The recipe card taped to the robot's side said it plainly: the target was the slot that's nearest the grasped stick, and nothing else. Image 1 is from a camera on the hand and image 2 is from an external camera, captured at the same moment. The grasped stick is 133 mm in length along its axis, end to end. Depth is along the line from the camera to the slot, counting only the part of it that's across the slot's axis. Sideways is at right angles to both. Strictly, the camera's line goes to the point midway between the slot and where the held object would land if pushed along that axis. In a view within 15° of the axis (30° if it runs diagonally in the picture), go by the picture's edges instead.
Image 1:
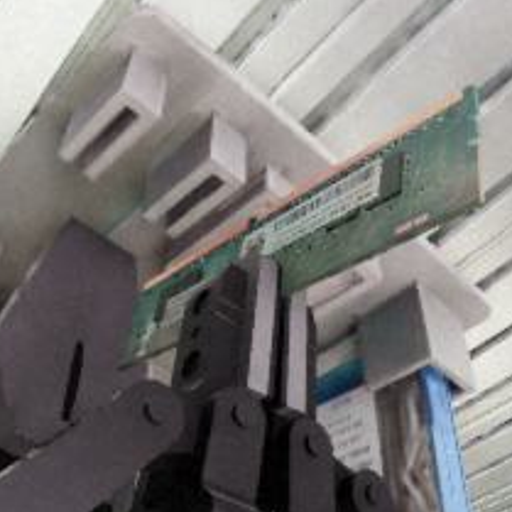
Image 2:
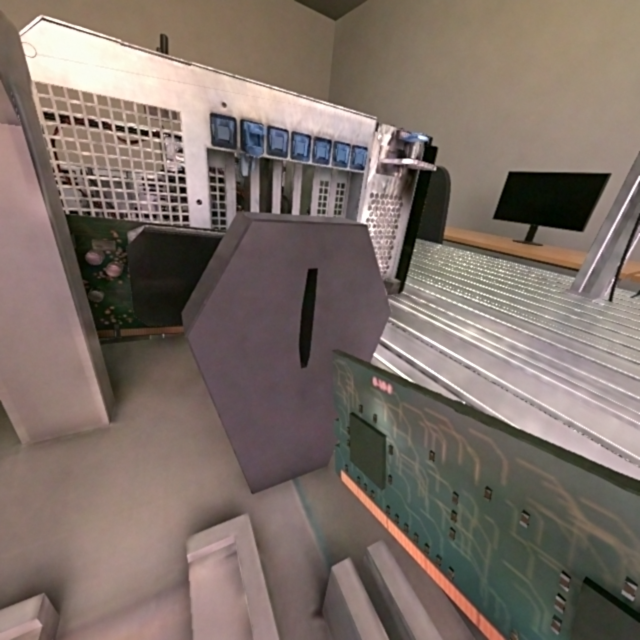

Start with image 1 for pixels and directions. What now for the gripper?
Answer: Swing the grasped stick's rear end 4.2° toward the top of the picture and 15.1° further from the camera, pivoting on its leading end. Shift the grasped stick 3.1 mm toward the bottom of the picture and 10.4 mm nearer to the camera. Then guide it straight in.
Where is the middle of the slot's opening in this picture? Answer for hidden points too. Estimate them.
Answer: (74, 380)
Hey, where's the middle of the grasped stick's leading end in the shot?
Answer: (130, 327)
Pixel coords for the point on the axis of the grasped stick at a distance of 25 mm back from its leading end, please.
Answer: (171, 306)
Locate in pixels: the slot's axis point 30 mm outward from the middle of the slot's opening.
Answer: (125, 343)
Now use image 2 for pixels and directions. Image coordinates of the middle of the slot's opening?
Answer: (306, 322)
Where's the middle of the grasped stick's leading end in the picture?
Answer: (336, 413)
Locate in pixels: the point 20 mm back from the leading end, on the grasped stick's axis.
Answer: (404, 466)
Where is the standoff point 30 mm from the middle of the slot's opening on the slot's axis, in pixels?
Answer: (366, 385)
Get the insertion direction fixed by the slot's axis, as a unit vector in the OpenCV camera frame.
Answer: [-0.44, -0.42, 0.79]
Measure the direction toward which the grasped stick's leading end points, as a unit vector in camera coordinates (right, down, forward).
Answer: [-0.53, -0.17, 0.83]
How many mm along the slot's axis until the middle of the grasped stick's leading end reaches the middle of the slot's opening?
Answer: 25.9 mm
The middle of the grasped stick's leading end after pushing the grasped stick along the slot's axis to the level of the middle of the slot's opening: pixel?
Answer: (293, 354)
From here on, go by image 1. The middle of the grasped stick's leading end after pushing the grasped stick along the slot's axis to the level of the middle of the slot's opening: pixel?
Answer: (86, 359)
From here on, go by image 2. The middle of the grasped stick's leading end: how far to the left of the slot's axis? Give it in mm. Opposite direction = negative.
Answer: 8.9
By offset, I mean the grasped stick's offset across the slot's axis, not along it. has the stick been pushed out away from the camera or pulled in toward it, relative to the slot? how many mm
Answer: pushed out away from the camera, 6.2 mm
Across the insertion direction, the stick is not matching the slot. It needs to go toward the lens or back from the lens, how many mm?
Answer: Toward the lens, 6.2 mm.
